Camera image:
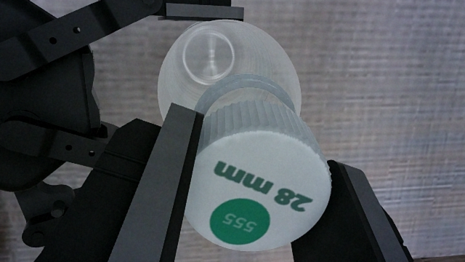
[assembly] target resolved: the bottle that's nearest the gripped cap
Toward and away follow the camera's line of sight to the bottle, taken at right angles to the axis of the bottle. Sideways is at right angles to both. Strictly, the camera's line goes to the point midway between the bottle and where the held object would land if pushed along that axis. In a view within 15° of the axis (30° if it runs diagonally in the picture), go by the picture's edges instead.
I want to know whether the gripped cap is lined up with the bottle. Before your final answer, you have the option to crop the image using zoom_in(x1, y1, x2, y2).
zoom_in(130, 52, 340, 262)
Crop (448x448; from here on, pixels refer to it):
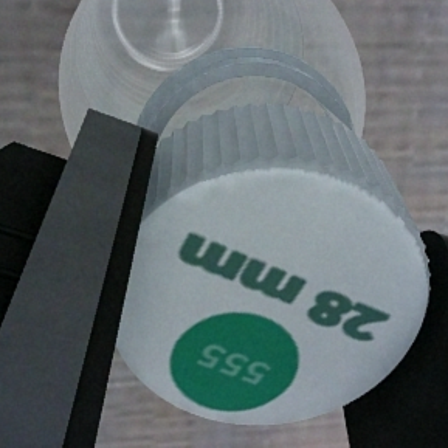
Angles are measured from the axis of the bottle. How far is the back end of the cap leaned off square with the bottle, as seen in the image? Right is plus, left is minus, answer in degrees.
-8°
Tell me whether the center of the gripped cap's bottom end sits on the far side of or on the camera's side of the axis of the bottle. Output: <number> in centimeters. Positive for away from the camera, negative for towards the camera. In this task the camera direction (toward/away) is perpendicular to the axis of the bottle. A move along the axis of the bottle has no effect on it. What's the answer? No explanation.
0.01
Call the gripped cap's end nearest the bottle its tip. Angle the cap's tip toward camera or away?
away
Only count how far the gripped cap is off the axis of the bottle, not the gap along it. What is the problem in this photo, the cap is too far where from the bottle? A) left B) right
A
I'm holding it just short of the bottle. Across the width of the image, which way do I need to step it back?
To the right.
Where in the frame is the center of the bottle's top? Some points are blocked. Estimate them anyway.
(267, 207)
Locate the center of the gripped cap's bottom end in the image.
(257, 234)
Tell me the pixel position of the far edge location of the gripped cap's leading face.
(308, 334)
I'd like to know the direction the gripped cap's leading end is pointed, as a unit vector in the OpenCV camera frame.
[-0.04, -0.44, 0.89]
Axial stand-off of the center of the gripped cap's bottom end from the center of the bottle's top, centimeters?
0.52 cm
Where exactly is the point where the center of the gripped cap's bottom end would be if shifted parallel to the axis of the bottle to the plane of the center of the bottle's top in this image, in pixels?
(249, 216)
